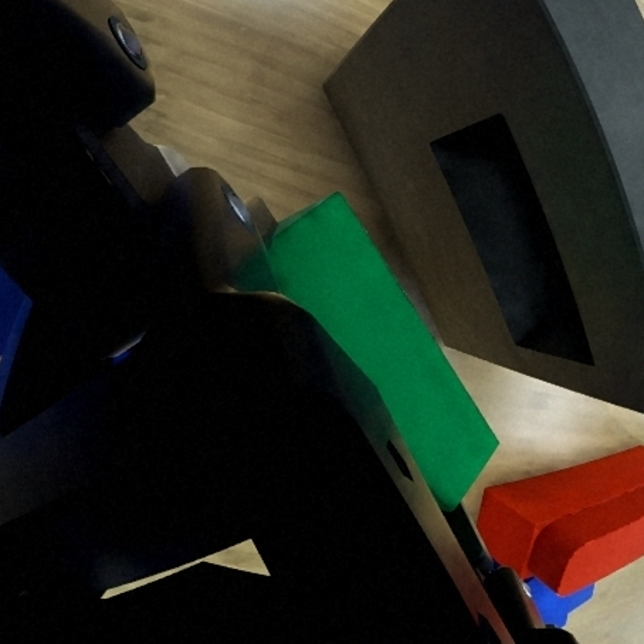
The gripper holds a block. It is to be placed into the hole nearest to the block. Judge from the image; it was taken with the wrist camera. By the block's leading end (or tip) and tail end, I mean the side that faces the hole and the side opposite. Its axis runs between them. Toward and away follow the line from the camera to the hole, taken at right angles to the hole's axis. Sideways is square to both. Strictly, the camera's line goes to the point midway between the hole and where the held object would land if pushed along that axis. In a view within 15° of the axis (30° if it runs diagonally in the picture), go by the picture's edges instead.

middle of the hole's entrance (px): (512, 250)
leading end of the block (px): (381, 338)
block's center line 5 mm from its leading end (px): (366, 353)
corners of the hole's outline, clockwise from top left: (428, 142), (501, 112), (595, 366), (514, 345)
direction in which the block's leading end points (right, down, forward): [0.63, -0.52, 0.58]
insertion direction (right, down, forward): [0.84, -0.45, 0.32]

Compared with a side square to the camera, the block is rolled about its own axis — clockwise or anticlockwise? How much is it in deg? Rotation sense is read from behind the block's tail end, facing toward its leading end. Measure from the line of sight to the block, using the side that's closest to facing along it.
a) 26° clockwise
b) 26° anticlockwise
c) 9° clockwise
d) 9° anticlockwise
a

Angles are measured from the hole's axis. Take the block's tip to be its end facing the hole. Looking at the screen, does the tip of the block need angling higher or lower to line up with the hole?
Lower

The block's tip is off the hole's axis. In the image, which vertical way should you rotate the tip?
Down

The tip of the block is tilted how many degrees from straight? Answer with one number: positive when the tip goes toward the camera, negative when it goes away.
-15°

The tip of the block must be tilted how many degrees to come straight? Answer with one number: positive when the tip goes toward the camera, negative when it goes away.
+15°
